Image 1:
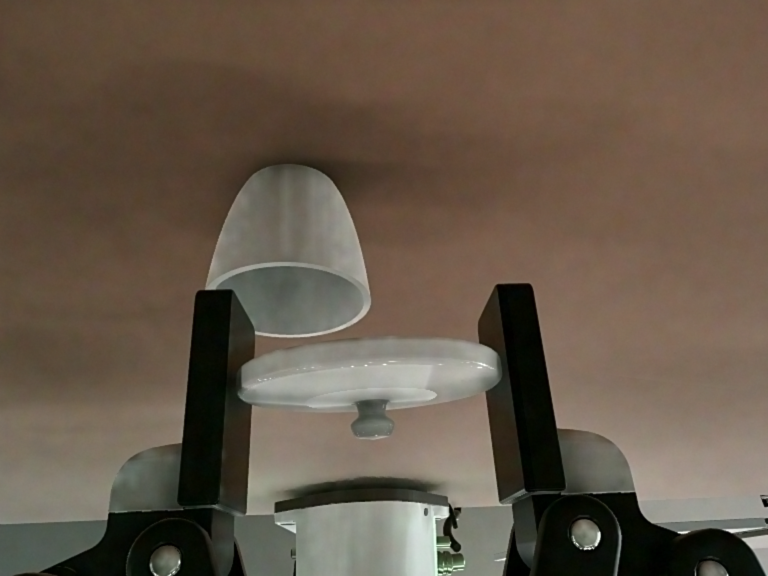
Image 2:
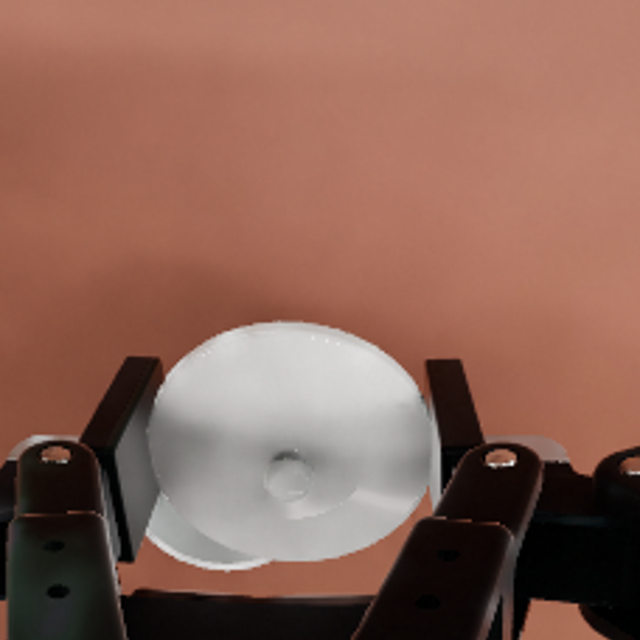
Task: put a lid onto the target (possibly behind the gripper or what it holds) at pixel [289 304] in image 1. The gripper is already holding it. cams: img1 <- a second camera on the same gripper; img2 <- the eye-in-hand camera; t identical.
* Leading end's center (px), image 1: (369, 369)
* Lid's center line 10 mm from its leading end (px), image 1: (372, 420)
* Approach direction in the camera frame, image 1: [-0.06, -0.88, 0.47]
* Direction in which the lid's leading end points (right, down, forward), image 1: [-0.07, -0.94, 0.34]
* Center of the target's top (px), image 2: (217, 493)
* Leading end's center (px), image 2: (291, 444)
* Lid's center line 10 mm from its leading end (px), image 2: (289, 476)
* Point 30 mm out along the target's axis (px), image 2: (196, 565)
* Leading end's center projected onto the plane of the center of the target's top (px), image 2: (298, 384)
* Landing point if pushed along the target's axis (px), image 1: (363, 246)
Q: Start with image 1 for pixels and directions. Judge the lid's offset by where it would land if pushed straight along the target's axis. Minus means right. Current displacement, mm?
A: -18 mm
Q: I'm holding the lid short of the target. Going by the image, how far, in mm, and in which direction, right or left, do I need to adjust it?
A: 18 mm, left
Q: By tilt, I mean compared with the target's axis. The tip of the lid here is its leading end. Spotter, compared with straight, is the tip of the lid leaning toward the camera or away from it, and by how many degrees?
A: Toward the camera, 8°
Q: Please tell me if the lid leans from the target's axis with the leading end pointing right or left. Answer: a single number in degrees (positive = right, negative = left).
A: -1
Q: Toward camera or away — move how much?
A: 28 mm away from the camera.
